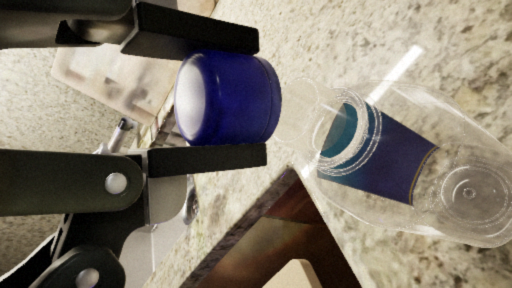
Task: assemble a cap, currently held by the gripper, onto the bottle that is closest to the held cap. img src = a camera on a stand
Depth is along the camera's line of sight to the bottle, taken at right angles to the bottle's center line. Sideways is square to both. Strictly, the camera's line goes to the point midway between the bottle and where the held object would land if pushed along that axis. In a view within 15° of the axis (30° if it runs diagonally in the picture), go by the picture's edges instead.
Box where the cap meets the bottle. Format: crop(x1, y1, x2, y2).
crop(160, 10, 360, 210)
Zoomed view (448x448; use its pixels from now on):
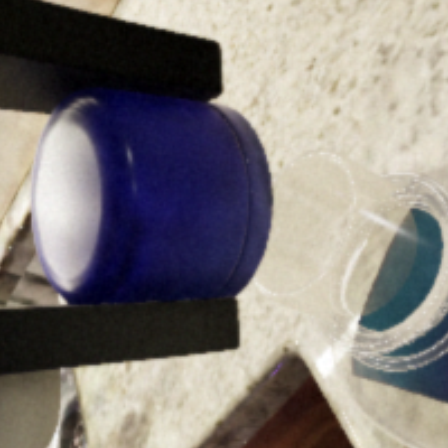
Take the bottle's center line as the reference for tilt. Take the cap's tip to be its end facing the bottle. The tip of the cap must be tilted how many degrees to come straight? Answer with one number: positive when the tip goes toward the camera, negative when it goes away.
+8°
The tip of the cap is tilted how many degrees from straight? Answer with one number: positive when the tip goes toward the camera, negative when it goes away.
-8°
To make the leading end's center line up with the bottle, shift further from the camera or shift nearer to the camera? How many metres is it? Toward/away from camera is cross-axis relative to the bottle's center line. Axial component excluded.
Nearer, 0.0062 m
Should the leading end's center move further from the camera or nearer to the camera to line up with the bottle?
Nearer
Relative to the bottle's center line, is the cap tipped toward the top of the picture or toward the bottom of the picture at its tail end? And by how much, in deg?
Down, 17°
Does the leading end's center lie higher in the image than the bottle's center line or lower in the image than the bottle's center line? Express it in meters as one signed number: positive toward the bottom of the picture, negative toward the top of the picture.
0.0033
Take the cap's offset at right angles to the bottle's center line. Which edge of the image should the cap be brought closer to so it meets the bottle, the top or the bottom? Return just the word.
top
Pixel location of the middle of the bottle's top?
(297, 224)
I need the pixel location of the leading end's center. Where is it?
(206, 206)
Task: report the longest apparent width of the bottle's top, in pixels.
164 px
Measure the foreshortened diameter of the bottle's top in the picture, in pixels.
101 px
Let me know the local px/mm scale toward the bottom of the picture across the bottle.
6.4
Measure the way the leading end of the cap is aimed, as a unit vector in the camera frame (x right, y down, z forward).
[0.79, -0.06, 0.61]
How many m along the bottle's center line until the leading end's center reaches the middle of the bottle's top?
0.0127 m
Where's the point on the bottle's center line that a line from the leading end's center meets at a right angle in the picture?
(235, 195)
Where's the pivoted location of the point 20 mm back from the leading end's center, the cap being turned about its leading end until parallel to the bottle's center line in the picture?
(91, 155)
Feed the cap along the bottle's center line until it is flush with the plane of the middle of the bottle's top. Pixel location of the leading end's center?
(267, 233)
